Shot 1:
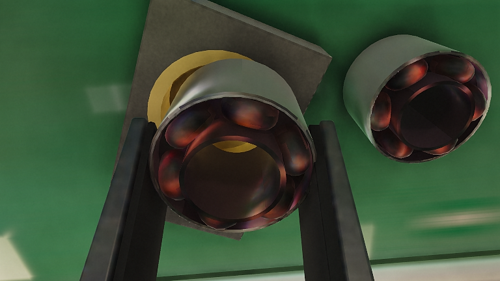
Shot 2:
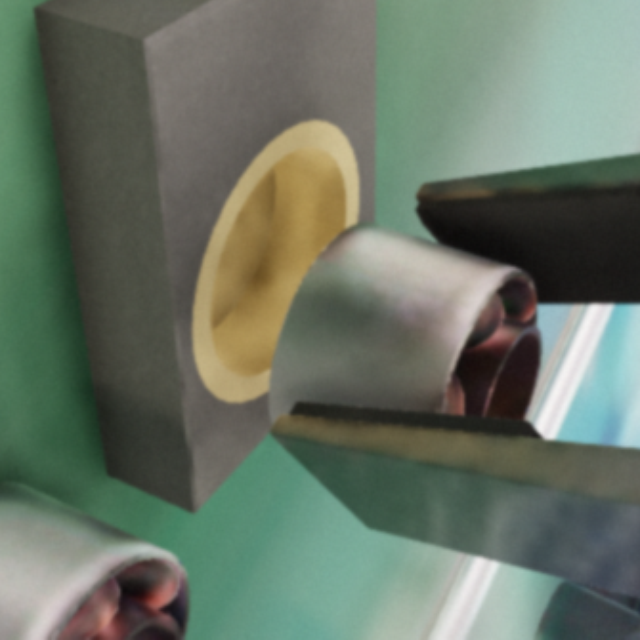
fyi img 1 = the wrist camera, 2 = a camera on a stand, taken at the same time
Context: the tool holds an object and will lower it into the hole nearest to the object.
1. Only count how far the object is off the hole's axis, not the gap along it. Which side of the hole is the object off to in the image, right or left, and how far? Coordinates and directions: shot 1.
Right, 6.8 mm
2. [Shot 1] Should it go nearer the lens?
No
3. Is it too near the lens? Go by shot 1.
Yes
